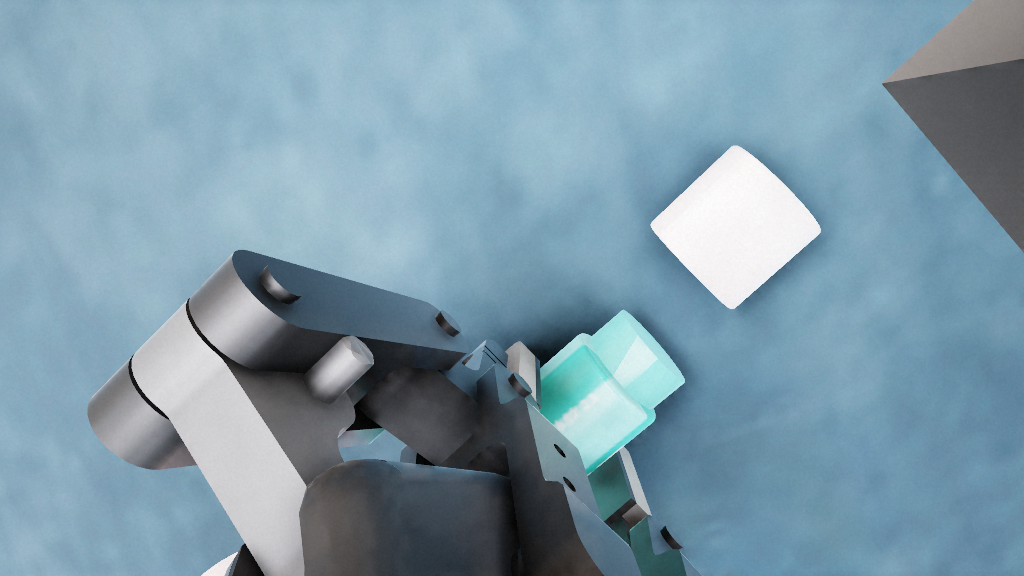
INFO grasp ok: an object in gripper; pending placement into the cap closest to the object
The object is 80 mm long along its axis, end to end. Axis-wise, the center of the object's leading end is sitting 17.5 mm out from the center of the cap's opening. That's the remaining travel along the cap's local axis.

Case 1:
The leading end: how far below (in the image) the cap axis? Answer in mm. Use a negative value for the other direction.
7.3
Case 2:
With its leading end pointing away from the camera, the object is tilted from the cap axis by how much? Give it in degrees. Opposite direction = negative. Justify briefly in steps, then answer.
Leading end at [654, 345]
20 mm back along its center line: [587, 401]
If it were straight, that would be at [589, 402]
The difference has a component of 0.6 px towards the camera
At about 1.14 px/mm, that's 0.6 / 1.14 = 0.5 mm
Its back end leans asin(0.5 / 20) = 1° that way, so its leading end points away from the camera
Final answer: 1
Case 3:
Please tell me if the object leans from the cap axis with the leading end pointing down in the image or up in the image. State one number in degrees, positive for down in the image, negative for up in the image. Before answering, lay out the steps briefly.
Leading end at [654, 345]
20 mm back along its center line: [587, 401]
If it were straight, that would be at [589, 402]
The difference has a component of 2.3 px up in the image
At about 4.45 px/mm, that's 2.3 / 4.45 = 0.5 mm
Its back end leans asin(0.5 / 20) = 1° that way, so its leading end points down in the image
Final answer: 1
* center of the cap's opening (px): [689, 267]
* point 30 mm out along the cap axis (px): [591, 357]
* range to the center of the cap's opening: 16.7 cm
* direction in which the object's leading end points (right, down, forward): [0.72, -0.66, -0.21]
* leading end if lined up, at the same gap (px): [631, 320]
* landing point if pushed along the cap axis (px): [713, 291]
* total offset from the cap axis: 7.3 mm
